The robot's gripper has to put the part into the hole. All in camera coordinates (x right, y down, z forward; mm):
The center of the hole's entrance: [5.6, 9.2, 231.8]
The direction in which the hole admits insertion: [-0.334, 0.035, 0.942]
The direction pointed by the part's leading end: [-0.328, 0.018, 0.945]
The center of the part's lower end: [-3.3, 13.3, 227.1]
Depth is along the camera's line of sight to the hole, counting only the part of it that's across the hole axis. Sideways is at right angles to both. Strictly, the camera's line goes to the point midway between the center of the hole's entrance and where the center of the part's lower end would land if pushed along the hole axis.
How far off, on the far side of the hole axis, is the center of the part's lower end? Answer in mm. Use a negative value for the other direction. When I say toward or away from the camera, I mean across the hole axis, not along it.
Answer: -10

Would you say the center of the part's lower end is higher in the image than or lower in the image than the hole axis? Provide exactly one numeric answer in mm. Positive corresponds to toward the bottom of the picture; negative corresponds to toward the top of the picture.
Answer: 5

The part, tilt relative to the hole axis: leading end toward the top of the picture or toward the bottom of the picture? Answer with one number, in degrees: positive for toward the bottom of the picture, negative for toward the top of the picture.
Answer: -1

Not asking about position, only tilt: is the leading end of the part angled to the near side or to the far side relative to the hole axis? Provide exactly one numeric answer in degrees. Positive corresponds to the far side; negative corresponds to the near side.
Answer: 0
